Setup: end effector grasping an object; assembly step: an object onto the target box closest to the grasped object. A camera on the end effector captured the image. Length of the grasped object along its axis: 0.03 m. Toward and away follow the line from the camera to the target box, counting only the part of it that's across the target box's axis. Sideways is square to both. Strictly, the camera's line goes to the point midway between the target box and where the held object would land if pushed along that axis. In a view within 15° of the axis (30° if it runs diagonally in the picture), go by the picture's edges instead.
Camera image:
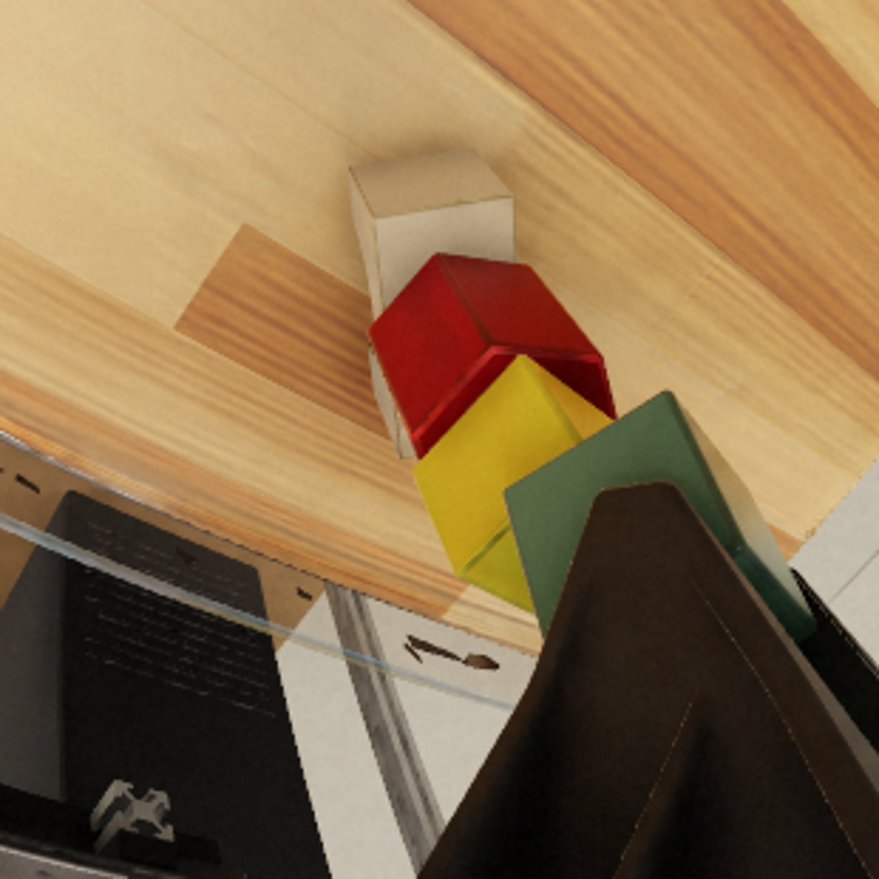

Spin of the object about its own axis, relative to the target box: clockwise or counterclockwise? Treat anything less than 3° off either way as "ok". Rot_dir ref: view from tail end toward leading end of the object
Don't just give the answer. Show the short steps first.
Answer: Across its leading end, its midline runs from (550, 535) to (711, 438)
Matched to the target box, that would run from (559, 541) to (703, 431)
So it's rolled about 9° clockwise
So: clockwise
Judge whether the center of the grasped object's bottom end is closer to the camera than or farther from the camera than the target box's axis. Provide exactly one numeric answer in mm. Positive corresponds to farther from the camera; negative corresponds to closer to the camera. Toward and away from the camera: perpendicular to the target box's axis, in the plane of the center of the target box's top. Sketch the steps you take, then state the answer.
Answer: Leading end at (629, 488), target box at (578, 549)
Gap along the axis ≈ 4.5 mm
Pushed straight on, it lands at (617, 471)
Its miss has a component of 45.2 px closer to the camera
Scale that way ≈ 4.46 px/mm
Offset = 45.2 / 4.46 = 10.1 mm
So: -10.1
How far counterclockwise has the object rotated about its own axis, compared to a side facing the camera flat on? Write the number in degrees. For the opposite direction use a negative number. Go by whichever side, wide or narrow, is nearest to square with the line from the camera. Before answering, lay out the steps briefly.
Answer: Across its leading end, its midline runs from (550, 535) to (711, 438)
Square to the camera, that would run from (540, 523) to (718, 452)
So it's rolled about 15° counterclockwise
So: 15
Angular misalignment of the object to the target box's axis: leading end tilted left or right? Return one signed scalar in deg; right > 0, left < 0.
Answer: 10
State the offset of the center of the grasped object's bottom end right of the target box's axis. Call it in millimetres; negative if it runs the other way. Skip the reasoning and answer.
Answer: 11.8
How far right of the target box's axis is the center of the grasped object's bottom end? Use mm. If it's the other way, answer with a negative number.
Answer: 11.8
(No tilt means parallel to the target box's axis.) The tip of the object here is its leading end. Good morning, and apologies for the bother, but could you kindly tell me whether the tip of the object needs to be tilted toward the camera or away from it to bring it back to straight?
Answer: Away
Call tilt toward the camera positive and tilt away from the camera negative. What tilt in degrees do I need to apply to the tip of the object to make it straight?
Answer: -4°
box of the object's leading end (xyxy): [497, 383, 748, 576]
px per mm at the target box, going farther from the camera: 4.3
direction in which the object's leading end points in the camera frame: [-0.29, -0.58, 0.76]
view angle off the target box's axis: 47°
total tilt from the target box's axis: 10°
